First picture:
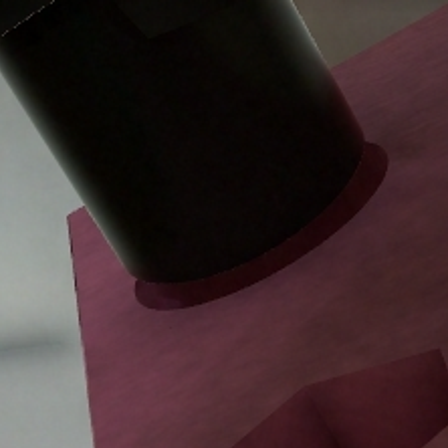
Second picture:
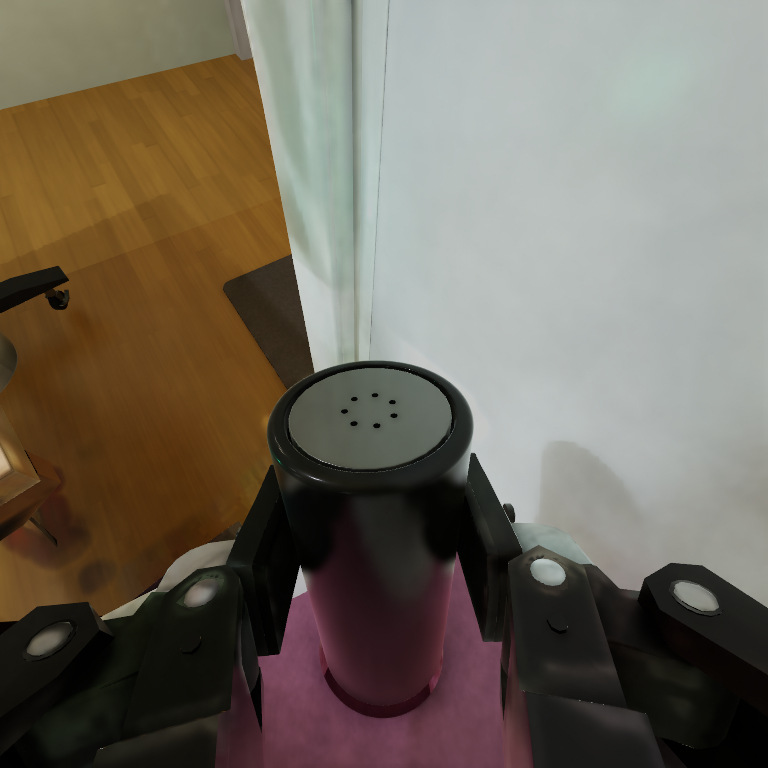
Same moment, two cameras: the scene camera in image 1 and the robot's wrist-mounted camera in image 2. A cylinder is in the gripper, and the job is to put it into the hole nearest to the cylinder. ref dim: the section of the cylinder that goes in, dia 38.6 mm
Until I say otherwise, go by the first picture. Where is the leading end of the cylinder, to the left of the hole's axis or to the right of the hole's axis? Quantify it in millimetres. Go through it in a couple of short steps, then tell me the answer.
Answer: Leading end at (242, 197), hole at (260, 224)
Gap along the axis ≈ 4.6 mm
Pushed straight in, it lands at (258, 224)
Its miss has a component of 1.8 px to the left
Scale that way ≈ 7.27 px/mm
Offset = 1.8 / 7.27 = 0.2 mm
Final answer: 0.2 mm left

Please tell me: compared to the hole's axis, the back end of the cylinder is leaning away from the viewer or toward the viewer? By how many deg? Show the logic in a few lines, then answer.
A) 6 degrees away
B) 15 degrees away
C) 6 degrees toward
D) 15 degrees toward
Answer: If it were straight, the cylinder would be seen about 71° from end-on
It's seen about 65° from end-on
Its back end leans 71 - 65 = 6° toward the viewer, so its leading end points away from the viewer
Final answer: C

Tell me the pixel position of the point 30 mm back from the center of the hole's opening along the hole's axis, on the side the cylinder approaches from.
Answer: (153, 43)

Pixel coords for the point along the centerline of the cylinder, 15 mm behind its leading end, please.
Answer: (191, 110)

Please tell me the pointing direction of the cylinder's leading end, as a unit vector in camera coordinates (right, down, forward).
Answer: [0.47, 0.76, 0.46]

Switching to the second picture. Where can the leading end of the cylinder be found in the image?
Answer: (383, 634)

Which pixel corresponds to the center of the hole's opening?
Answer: (381, 643)

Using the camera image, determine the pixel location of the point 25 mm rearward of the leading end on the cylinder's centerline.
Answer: (380, 591)

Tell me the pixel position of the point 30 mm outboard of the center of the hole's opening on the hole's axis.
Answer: (388, 586)

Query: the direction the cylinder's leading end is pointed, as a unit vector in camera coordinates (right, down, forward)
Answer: [0.03, 0.83, 0.56]

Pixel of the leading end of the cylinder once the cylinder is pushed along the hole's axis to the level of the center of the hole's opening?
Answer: (382, 641)

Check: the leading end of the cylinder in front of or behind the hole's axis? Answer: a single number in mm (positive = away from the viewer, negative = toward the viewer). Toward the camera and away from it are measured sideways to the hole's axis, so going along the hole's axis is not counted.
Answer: +0.6

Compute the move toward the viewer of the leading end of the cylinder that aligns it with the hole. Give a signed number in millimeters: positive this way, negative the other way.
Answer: +0.6
